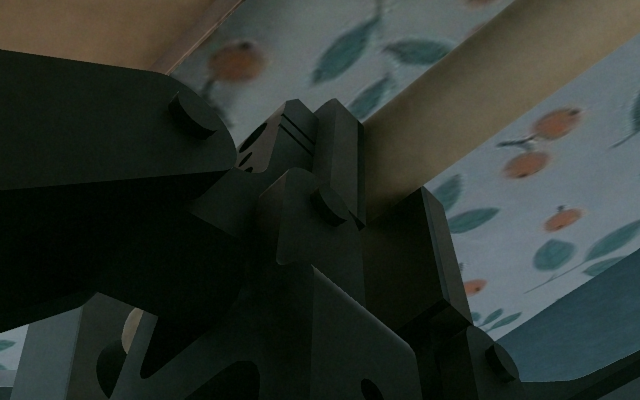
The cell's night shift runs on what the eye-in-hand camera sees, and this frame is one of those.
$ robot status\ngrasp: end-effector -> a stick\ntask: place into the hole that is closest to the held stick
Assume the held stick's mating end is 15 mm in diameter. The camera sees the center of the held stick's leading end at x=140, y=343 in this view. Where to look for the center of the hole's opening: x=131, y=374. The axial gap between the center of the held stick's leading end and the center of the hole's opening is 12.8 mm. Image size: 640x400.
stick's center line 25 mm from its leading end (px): x=206, y=292
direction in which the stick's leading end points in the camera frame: [-0.70, 0.54, 0.47]
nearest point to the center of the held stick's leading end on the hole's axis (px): x=161, y=351
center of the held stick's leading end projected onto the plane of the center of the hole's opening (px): x=111, y=366

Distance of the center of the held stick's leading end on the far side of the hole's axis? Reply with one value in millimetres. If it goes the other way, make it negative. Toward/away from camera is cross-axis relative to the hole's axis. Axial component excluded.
-3.3

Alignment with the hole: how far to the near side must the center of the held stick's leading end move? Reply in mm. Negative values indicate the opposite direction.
-3.3

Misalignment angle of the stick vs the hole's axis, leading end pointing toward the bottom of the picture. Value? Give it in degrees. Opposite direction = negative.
-1

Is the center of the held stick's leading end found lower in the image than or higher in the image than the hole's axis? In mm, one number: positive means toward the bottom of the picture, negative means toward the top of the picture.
-4.6

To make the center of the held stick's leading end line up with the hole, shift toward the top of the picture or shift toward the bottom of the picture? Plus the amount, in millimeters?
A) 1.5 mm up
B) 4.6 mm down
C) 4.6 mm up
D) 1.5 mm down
B
